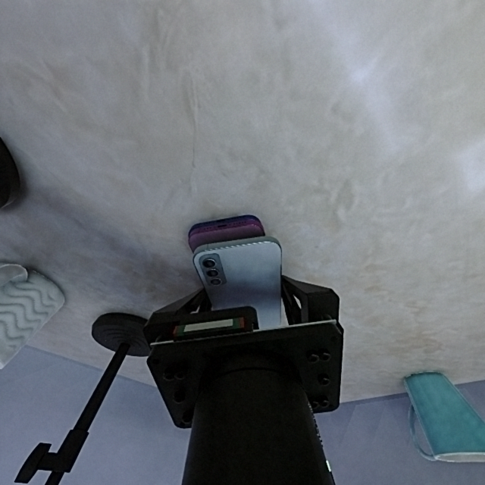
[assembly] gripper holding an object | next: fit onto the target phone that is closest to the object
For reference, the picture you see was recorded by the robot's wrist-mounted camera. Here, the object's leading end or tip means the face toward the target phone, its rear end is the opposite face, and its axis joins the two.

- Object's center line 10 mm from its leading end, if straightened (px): (245,301)
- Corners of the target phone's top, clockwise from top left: (182,234), (262,221), (280,319), (227,323)
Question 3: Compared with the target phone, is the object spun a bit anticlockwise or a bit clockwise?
clockwise
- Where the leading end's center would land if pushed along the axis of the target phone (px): (245,284)
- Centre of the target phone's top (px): (240,284)
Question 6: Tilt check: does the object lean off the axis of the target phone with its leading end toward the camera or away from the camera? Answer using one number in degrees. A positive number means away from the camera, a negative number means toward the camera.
-4
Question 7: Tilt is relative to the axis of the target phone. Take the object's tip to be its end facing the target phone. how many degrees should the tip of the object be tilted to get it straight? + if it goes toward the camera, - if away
-4°
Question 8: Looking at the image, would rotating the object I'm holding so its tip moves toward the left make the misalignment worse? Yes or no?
Yes
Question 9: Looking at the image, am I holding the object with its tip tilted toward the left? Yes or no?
Yes
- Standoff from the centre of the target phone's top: 11.7 mm
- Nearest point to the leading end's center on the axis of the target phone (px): (239,293)
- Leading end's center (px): (245,293)
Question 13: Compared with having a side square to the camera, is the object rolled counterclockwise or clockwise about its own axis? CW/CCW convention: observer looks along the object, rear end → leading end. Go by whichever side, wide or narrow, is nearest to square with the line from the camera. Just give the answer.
Counterclockwise
